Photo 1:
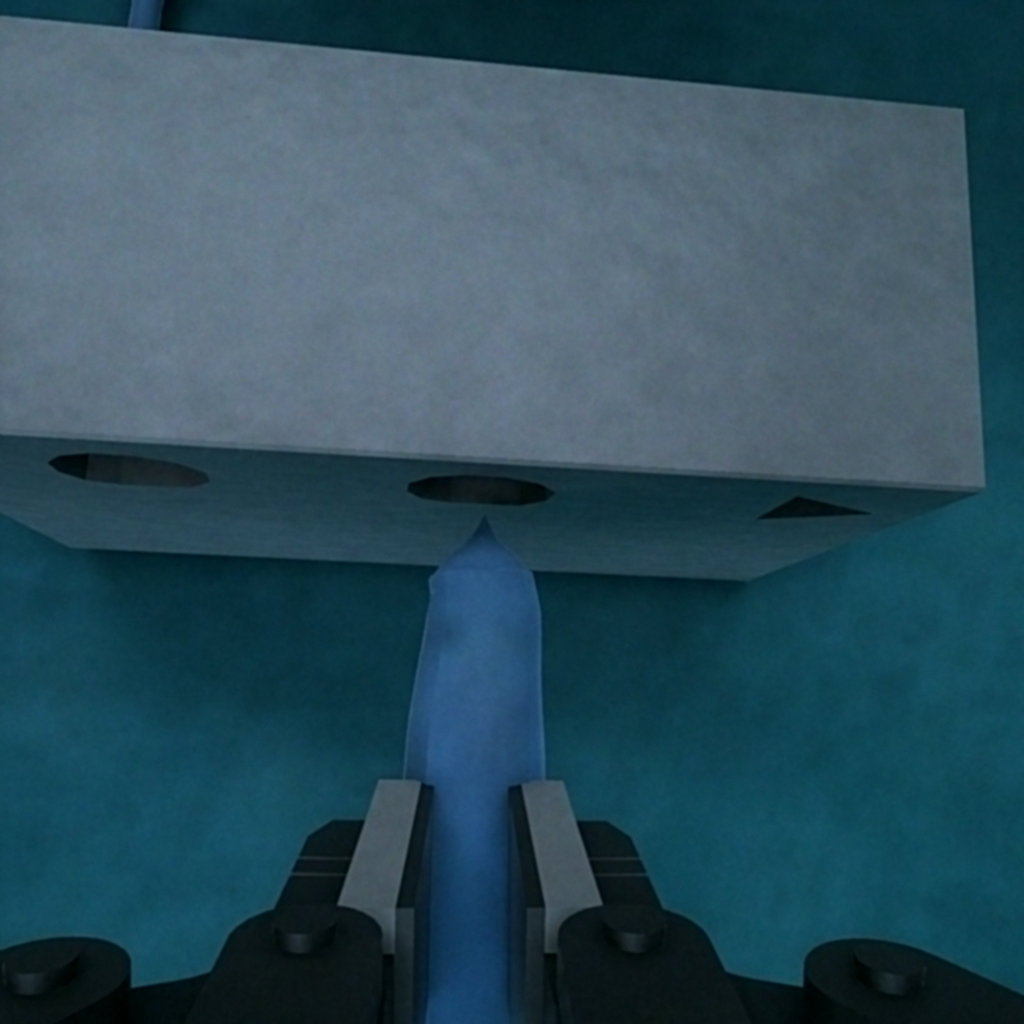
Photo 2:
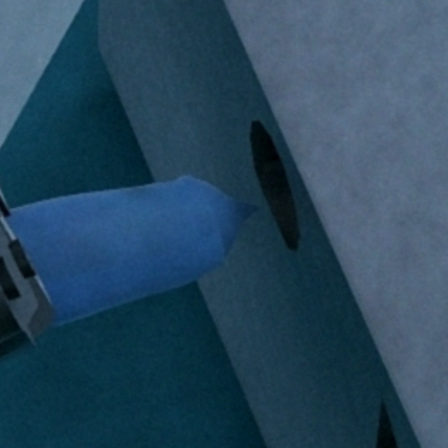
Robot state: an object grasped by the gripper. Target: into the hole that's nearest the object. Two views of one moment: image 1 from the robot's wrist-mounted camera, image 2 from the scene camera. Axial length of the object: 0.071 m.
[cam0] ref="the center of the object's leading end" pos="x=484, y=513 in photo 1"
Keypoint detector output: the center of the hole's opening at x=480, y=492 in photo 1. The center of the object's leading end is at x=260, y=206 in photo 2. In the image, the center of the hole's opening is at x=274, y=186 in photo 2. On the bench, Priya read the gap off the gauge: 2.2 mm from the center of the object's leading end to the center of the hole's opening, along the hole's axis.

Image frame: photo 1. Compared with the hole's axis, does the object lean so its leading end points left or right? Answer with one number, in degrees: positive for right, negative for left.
0

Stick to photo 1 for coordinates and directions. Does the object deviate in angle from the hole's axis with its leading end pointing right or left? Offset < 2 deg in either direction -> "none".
none

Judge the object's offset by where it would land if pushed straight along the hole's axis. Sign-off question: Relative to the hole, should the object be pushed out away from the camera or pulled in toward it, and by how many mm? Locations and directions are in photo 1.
In toward the camera, 3 mm

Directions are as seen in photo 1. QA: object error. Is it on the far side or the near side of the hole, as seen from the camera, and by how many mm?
Far side, 3 mm

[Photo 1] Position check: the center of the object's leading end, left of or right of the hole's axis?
Right

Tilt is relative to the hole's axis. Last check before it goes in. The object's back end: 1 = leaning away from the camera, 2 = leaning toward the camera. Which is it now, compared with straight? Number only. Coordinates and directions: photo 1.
2
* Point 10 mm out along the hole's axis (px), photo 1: x=477, y=569
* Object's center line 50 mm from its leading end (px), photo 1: x=467, y=921
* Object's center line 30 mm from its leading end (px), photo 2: x=52, y=262
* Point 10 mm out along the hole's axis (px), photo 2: x=205, y=207
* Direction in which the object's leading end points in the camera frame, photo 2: [0.93, -0.25, 0.25]
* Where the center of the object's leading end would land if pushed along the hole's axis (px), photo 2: x=276, y=201
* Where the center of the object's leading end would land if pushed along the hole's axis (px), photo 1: x=485, y=496

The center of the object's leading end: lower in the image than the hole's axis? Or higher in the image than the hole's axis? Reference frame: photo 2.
Lower

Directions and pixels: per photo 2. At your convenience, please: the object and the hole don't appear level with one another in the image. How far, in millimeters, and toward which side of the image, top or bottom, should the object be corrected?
Toward the top, 2 mm
